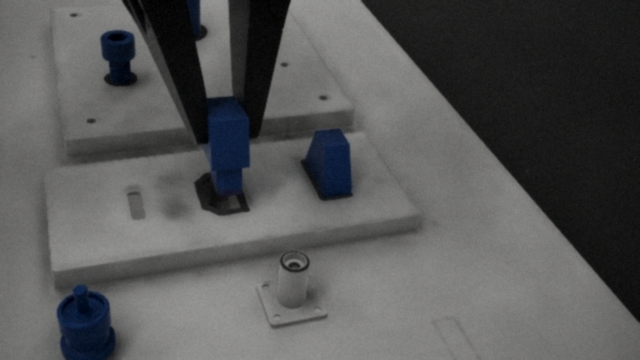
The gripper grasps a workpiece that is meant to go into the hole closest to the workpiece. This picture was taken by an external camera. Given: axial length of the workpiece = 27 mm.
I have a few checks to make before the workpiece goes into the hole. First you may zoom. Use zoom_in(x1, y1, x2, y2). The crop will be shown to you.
zoom_in(140, 90, 300, 250)
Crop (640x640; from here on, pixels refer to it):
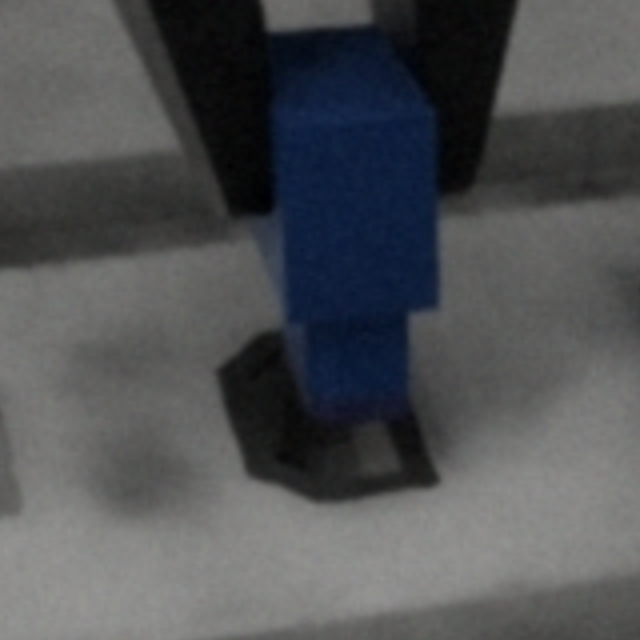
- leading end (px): (343, 378)
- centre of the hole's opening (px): (320, 410)
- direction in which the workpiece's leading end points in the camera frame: [-0.03, 0.90, 0.44]
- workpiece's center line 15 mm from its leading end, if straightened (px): (345, 228)
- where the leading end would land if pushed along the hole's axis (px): (342, 411)
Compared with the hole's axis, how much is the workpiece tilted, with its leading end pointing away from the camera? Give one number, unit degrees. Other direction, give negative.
-12
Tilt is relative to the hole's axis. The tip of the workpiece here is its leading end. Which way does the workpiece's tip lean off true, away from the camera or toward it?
Toward
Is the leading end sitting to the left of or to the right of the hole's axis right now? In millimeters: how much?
2 mm right
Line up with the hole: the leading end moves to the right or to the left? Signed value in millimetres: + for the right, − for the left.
-2
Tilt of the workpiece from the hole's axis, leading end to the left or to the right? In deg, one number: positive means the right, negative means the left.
2
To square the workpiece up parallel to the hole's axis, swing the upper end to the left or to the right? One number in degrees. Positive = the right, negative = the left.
2
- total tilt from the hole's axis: 12°
